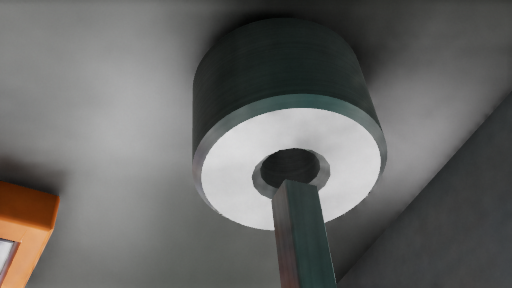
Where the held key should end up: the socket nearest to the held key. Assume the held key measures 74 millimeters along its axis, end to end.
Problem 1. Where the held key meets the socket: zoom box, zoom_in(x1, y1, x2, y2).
zoom_in(200, 80, 390, 270)
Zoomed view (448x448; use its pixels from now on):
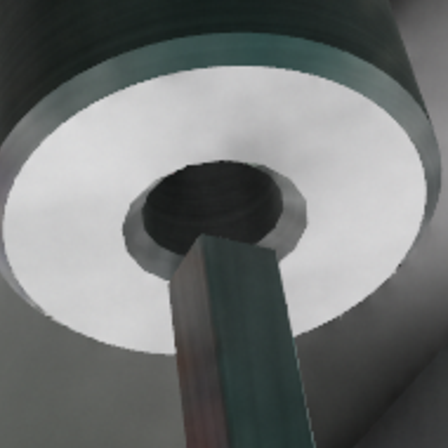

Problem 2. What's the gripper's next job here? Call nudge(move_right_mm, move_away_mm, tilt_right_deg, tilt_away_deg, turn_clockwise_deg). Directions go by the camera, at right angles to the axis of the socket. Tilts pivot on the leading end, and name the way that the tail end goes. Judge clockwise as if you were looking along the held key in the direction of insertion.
nudge(0.0, 0.2, 0, -1, 0)

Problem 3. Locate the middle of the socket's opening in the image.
(215, 226)

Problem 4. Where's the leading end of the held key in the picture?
(221, 264)

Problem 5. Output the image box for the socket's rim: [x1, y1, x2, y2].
[128, 164, 300, 282]

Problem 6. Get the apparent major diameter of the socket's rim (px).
173 px

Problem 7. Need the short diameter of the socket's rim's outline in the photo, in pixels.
115 px

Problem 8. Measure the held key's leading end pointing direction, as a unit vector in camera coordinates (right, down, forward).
[-0.07, -0.71, 0.70]

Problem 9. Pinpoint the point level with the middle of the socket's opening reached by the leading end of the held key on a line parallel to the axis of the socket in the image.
(214, 224)

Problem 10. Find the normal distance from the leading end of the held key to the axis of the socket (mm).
0.2 mm
